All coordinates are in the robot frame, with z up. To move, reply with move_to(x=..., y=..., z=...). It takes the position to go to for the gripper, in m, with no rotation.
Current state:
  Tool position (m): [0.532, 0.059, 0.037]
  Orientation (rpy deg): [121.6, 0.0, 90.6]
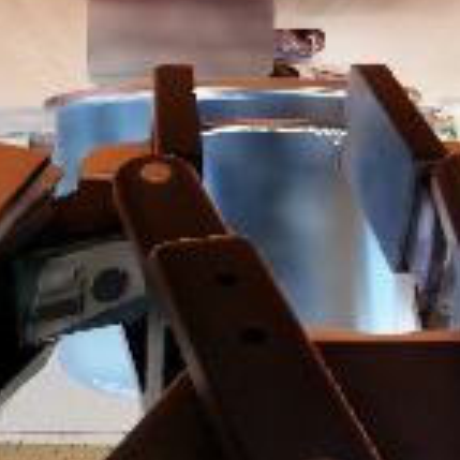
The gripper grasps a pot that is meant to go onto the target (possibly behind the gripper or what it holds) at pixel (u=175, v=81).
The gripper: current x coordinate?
0.532
